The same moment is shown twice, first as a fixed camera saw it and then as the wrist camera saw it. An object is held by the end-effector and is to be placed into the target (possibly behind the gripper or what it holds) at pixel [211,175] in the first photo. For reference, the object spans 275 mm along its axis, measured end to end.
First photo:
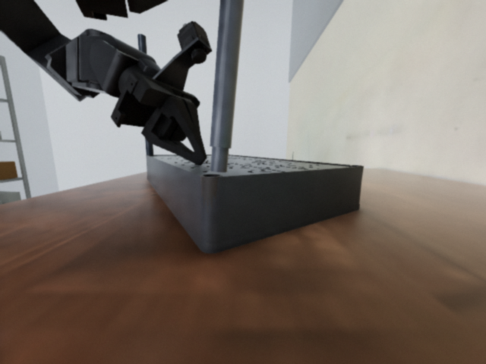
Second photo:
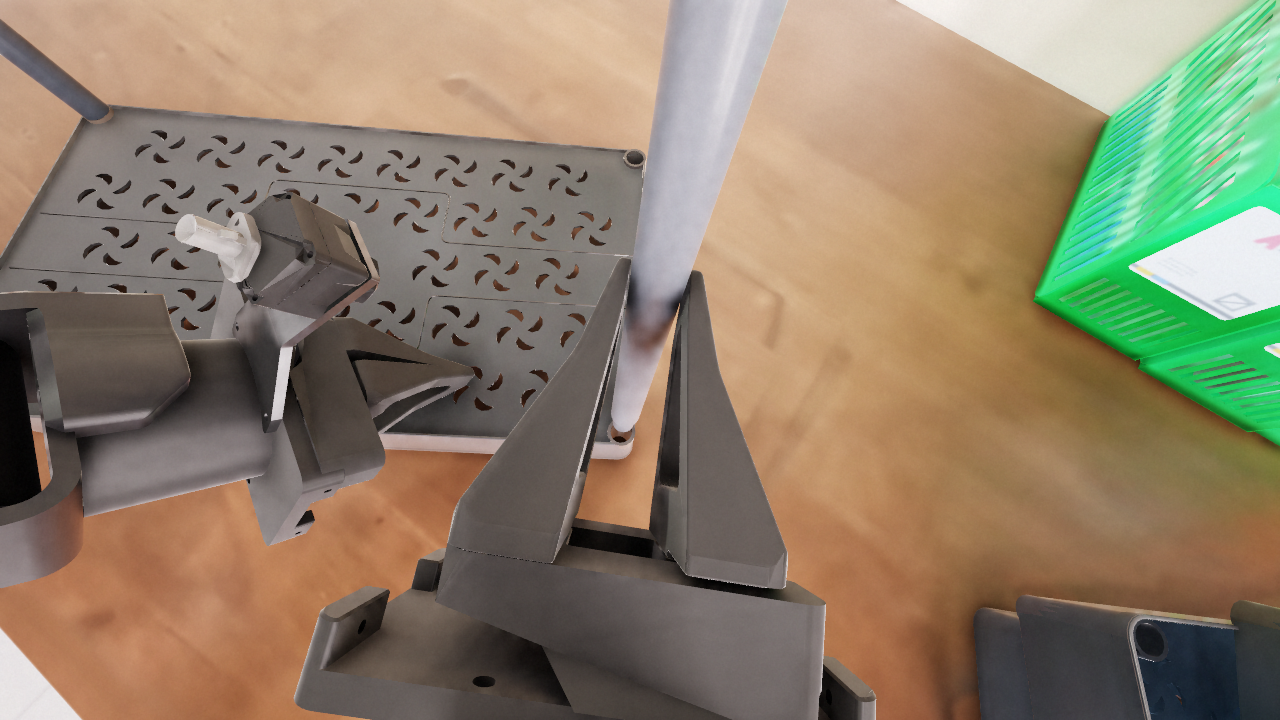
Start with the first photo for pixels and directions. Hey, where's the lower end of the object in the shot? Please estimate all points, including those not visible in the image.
(218, 171)
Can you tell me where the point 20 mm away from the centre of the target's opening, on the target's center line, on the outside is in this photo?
(211, 148)
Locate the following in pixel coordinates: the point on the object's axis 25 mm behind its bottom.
(221, 137)
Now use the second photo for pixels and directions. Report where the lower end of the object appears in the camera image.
(623, 421)
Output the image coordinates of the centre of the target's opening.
(621, 431)
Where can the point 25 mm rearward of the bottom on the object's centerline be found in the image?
(626, 409)
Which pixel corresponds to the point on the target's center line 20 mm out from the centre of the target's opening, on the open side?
(622, 425)
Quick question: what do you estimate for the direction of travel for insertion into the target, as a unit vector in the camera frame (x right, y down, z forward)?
[-0.08, 0.32, 0.94]
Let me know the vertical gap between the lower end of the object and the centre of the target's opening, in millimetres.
3.0 mm
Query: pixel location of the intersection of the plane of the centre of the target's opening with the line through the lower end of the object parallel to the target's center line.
(623, 422)
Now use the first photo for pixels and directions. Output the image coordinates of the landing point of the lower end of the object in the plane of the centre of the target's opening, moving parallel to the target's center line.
(218, 175)
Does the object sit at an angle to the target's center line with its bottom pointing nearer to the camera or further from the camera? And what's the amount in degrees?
nearer, 1°
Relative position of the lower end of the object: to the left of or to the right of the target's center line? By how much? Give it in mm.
right, 5.3 mm
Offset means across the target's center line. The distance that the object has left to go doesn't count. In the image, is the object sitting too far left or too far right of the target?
Right
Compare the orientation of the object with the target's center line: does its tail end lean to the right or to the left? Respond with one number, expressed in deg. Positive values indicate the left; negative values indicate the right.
-5
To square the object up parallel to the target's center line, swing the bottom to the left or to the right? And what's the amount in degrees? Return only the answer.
right, 5°
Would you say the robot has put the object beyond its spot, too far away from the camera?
Yes
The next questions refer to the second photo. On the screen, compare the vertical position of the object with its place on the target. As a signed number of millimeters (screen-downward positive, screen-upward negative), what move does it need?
+5.4 mm
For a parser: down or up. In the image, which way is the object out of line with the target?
up
